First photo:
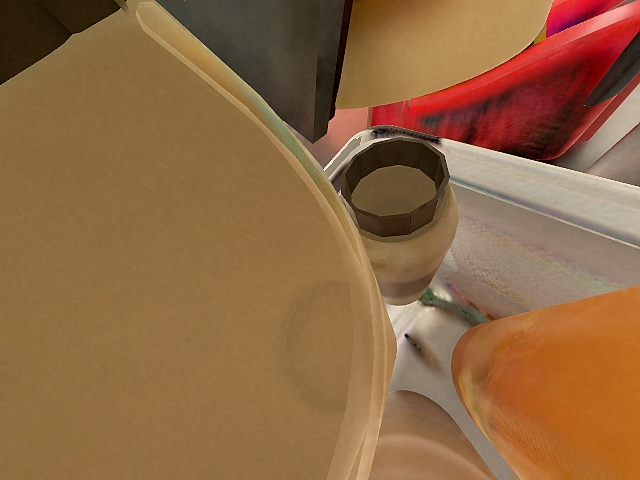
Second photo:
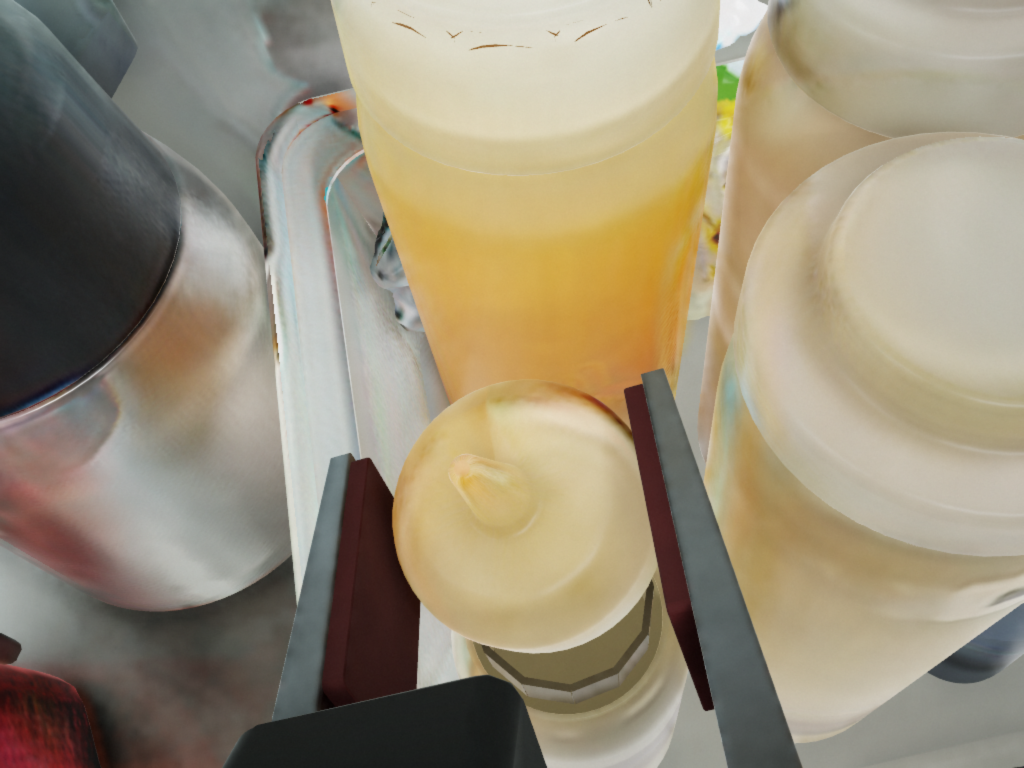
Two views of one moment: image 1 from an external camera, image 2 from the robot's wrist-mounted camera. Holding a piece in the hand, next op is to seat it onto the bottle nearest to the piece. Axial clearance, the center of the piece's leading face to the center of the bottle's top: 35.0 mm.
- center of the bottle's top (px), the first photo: (390, 175)
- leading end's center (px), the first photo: (399, 61)
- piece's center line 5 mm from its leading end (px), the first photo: (399, 28)
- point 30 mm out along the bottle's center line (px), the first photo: (386, 87)
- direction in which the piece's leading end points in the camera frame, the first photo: [0.29, 0.61, 0.74]
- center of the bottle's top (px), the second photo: (560, 595)
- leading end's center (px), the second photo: (538, 521)
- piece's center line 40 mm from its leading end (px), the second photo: (464, 470)
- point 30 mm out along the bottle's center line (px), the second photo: (547, 548)
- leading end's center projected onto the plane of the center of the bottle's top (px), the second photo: (554, 581)
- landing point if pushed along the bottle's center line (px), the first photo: (398, 177)
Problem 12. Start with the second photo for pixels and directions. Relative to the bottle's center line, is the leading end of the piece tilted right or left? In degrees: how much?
right, 11 deg
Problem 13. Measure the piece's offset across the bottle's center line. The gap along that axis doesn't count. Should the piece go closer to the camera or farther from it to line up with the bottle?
Closer
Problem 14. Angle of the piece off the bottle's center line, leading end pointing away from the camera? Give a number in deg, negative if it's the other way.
7
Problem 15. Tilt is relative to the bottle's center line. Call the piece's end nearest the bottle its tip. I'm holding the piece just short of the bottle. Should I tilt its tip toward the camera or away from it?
Toward the camera.
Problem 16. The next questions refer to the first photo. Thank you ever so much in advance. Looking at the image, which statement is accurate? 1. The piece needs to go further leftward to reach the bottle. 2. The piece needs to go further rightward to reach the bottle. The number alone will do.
1
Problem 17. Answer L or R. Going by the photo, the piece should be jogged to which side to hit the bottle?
L
